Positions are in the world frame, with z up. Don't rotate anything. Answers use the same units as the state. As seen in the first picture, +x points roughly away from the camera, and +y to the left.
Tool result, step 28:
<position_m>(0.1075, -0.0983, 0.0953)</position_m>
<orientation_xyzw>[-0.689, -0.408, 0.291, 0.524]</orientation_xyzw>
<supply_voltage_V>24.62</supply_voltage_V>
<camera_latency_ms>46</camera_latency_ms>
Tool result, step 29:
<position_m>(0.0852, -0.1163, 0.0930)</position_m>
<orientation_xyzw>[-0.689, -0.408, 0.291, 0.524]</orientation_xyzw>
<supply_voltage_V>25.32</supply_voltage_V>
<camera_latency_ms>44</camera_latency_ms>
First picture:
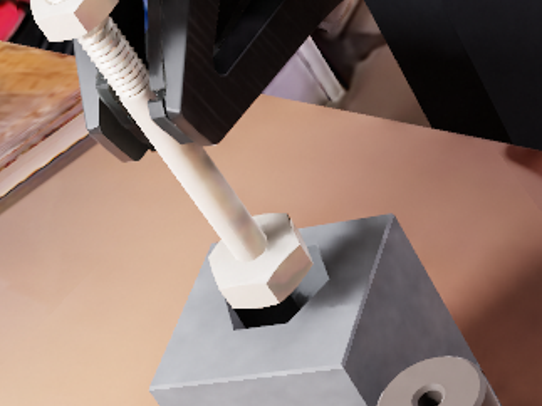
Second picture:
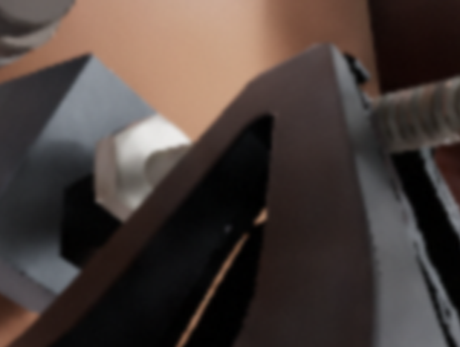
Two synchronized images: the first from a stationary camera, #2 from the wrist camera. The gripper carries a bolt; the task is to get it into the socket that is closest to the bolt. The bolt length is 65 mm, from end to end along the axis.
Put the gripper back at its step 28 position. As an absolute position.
(0.1075, -0.0983, 0.0953)
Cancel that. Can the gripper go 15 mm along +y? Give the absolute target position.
(0.0852, -0.1013, 0.0930)
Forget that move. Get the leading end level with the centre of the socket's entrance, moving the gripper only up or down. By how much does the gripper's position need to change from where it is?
(0.0000, 0.0000, -0.0084)
